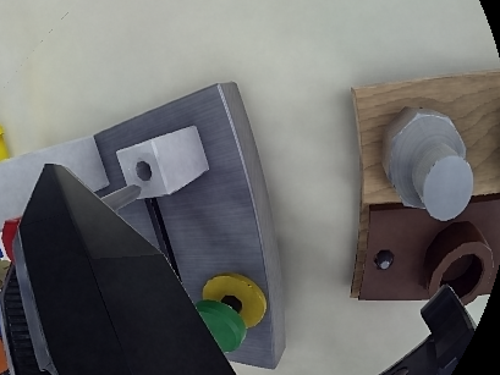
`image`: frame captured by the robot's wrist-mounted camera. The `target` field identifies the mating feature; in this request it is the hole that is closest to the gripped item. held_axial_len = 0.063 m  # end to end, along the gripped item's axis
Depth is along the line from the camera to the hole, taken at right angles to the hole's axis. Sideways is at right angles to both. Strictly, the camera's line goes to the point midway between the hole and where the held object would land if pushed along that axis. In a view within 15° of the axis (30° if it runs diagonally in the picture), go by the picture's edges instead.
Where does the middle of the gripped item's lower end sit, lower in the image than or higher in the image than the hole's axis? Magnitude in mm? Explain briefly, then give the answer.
Leading end at (139, 188), hole at (140, 172)
Gap along the axis ≈ 4.6 mm
Pushed straight in, it lands at (145, 185)
Its miss has a component of 13.8 px toward the bottom of the picture
Scale that way ≈ 2.3 px/mm
Offset = 13.8 / 2.3 = 6.0 mm
Answer: 6.0 mm lower
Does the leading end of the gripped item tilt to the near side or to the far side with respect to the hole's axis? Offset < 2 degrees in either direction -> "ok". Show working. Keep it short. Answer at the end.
If it were straight, the gripped item would be seen about 47° from end-on
It's seen about 33° from end-on
Its tail end leans 47 - 33 = 14° to the near side, so its leading end points to the far side
Answer: far side
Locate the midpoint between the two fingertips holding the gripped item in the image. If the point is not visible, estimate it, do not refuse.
(44, 204)
